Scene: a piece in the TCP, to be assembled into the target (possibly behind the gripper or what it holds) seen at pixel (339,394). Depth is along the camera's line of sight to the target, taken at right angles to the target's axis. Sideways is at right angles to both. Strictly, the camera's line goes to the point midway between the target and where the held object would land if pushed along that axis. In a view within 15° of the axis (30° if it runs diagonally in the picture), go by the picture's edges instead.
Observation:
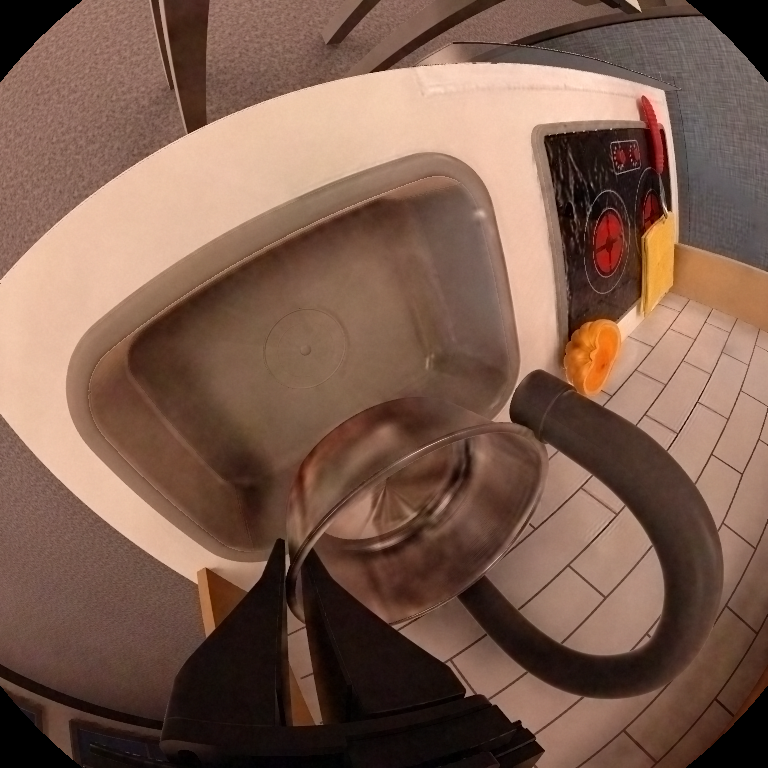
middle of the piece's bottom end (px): [385, 483]
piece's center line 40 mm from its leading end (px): [428, 542]
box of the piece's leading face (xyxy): [294, 400, 460, 545]
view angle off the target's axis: 34°
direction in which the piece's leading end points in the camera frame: [-0.44, -0.41, 0.80]
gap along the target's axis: 34.6 mm
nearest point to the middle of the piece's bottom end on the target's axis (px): [368, 430]
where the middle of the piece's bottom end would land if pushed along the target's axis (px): [357, 444]
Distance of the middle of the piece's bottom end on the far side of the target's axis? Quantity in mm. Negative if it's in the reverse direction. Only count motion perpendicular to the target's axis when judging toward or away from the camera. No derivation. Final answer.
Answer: 34.2
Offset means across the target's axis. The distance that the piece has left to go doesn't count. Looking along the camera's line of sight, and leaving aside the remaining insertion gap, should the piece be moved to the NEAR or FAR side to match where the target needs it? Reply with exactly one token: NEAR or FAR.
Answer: NEAR
